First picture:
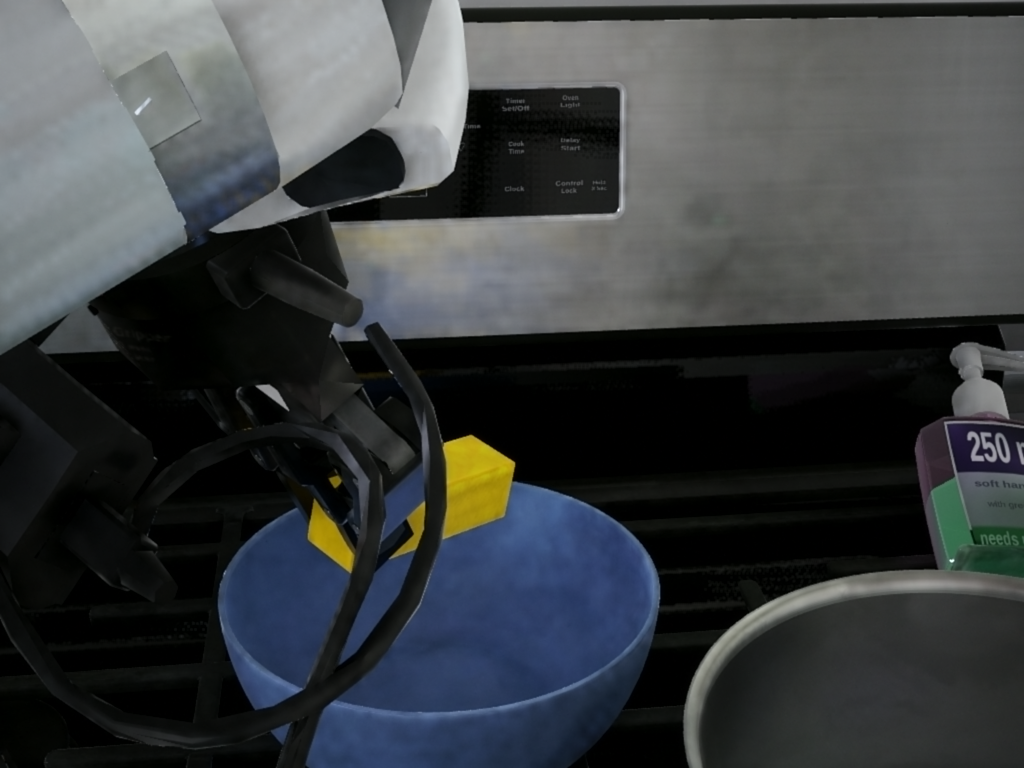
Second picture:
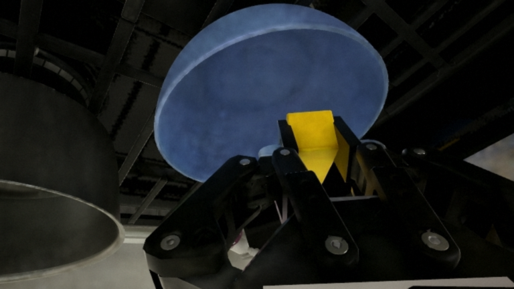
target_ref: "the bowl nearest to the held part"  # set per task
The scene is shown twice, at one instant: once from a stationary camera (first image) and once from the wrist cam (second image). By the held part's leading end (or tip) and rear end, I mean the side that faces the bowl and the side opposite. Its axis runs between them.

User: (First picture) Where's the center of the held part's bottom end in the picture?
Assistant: (409, 528)

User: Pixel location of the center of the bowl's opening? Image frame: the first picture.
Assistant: (440, 580)

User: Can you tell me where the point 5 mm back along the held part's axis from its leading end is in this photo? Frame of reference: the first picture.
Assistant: (411, 517)

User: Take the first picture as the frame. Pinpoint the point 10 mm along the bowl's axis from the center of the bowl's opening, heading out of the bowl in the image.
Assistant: (440, 558)

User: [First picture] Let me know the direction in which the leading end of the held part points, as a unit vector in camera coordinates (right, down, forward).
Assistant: [-0.18, 0.89, 0.42]

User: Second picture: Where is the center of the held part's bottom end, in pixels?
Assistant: (300, 144)

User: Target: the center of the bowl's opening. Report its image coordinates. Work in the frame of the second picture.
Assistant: (274, 130)

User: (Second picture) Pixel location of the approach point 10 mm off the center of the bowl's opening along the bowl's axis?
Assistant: (278, 140)

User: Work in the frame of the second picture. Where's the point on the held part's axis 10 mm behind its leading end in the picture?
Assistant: (303, 157)

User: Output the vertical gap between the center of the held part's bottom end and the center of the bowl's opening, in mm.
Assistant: 18.4 mm

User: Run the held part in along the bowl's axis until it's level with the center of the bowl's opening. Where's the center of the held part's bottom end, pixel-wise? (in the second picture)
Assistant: (293, 124)

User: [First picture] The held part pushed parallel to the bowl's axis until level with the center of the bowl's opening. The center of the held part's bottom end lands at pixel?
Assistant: (410, 568)

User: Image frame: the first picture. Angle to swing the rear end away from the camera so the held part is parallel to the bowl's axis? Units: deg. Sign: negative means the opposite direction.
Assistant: 0.8

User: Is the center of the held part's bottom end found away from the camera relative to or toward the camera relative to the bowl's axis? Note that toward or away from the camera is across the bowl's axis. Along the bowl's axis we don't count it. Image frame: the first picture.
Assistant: Away

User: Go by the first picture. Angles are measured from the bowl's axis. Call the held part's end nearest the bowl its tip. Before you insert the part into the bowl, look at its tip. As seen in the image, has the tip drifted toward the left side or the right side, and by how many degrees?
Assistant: The left side, 9.9 degrees

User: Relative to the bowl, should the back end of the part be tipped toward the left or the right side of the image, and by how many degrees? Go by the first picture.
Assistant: Toward the left side, 9.9 degrees
